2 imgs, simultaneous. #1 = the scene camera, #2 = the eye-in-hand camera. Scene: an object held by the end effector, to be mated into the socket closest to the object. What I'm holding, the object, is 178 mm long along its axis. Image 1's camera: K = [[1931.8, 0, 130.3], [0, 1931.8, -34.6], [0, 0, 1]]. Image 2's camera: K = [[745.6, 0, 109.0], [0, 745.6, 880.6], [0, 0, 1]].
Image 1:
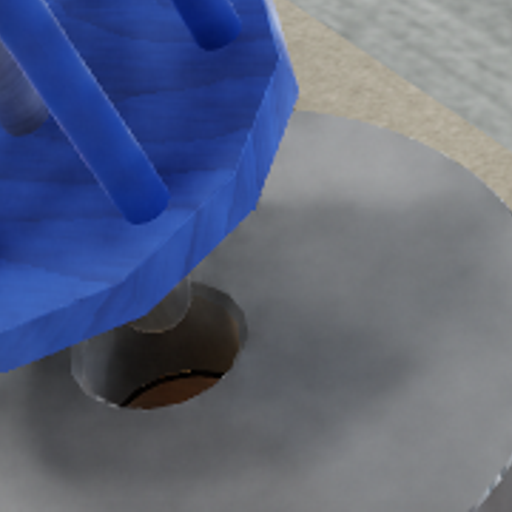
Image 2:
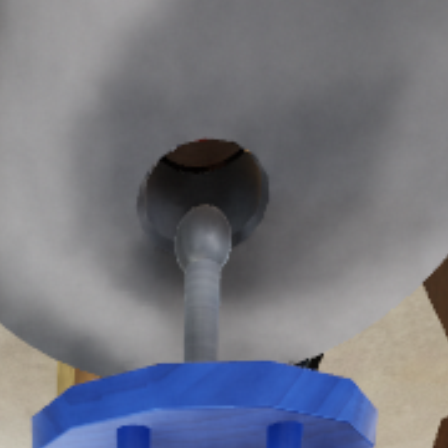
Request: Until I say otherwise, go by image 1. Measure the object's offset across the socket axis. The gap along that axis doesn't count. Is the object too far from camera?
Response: Yes
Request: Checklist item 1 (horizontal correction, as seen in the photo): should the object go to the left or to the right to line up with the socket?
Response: Left
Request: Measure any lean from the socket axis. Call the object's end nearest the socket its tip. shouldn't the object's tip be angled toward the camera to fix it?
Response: yes
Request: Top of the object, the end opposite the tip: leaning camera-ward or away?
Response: Camera-ward
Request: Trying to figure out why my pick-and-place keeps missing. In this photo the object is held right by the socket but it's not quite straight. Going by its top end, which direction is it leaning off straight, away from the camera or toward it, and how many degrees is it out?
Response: Toward the camera, 7°
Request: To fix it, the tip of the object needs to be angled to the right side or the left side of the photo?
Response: It needs to be angled to the left side.
